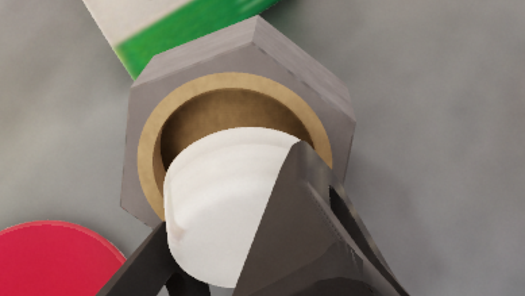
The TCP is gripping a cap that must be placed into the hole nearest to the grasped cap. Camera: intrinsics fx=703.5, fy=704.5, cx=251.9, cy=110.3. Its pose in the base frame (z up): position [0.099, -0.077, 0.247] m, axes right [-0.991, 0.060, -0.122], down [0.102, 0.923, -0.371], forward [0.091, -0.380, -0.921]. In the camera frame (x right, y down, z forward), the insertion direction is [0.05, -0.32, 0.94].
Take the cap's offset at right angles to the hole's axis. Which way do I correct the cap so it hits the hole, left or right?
left
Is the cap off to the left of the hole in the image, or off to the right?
It's off to the right.
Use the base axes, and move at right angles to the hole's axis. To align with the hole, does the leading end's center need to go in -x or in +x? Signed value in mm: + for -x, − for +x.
-3
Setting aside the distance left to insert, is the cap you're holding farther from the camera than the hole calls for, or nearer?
Nearer
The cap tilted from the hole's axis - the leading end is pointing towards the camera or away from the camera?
Towards
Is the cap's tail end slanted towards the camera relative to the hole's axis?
No
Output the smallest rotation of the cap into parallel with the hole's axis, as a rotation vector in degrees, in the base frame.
[24, 4, -4]
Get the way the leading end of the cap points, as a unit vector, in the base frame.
[0.09, -0.90, -0.43]
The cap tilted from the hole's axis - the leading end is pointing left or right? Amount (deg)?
11.6° left
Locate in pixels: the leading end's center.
(244, 182)
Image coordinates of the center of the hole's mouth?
(234, 166)
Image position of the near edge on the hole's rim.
(247, 88)
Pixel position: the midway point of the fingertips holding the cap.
(244, 198)
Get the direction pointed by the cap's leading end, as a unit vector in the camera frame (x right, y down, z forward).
[-0.09, -0.66, 0.74]
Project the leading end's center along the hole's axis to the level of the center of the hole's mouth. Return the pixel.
(246, 166)
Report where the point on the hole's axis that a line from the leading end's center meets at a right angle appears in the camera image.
(231, 182)
